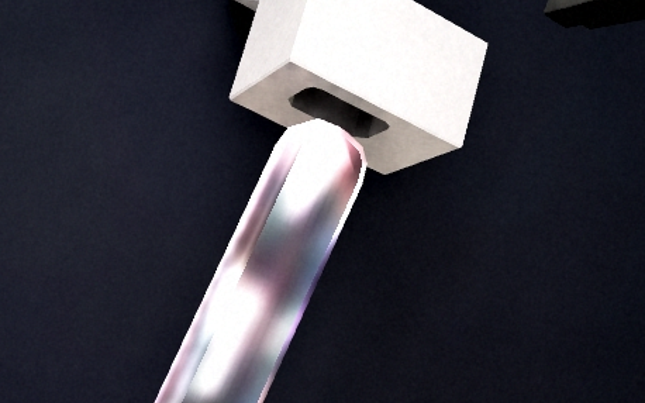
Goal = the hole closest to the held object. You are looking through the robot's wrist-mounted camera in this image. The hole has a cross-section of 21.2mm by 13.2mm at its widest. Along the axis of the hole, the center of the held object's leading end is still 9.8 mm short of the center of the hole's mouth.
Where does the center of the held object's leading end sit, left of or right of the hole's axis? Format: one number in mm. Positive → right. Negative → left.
0.3

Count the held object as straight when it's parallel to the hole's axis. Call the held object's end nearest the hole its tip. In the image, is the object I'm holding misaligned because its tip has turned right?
Yes

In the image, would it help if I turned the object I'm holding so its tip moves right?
No

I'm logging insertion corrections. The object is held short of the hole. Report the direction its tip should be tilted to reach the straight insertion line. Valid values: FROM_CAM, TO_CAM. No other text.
FROM_CAM

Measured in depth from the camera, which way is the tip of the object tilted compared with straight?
Toward the camera

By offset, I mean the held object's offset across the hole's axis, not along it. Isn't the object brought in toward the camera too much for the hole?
Yes

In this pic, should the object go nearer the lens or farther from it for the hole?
Farther

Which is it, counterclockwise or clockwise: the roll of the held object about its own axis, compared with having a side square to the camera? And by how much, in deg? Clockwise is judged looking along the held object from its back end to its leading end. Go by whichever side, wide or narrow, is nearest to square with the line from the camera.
23 degrees clockwise
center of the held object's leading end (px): [334, 130]
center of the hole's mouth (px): [337, 114]
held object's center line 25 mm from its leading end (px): [283, 241]
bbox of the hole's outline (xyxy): [287, 87, 387, 137]
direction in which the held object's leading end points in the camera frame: [0.42, -0.90, 0.14]
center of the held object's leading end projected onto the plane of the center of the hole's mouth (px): [347, 87]
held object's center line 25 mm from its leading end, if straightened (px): [302, 245]
